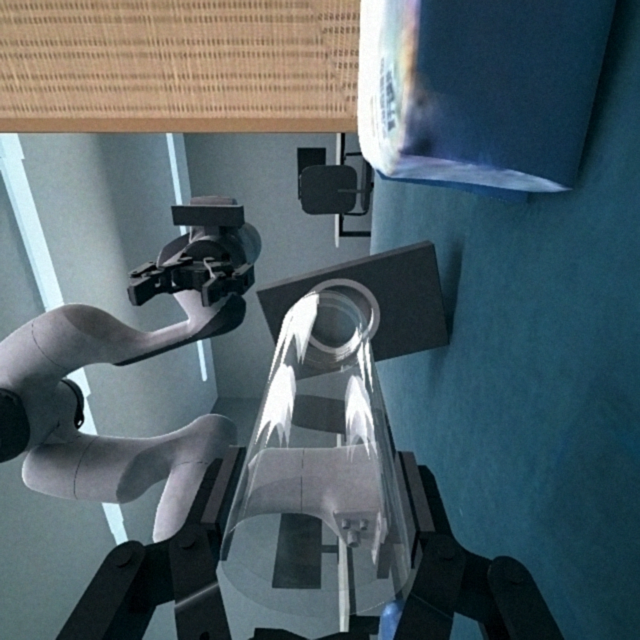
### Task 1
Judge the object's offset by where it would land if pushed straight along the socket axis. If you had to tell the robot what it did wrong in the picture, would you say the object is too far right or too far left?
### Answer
I'd say it's too far left.
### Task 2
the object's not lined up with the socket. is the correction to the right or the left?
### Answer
to the right
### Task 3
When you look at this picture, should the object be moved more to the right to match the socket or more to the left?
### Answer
right
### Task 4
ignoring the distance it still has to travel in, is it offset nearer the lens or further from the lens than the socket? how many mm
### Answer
nearer the lens, 5.2 mm
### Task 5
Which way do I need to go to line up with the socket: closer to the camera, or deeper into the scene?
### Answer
Deeper into the scene.
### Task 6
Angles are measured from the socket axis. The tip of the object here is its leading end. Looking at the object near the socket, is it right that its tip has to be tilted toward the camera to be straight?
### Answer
No
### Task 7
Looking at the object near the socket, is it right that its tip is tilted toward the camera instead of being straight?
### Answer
Yes
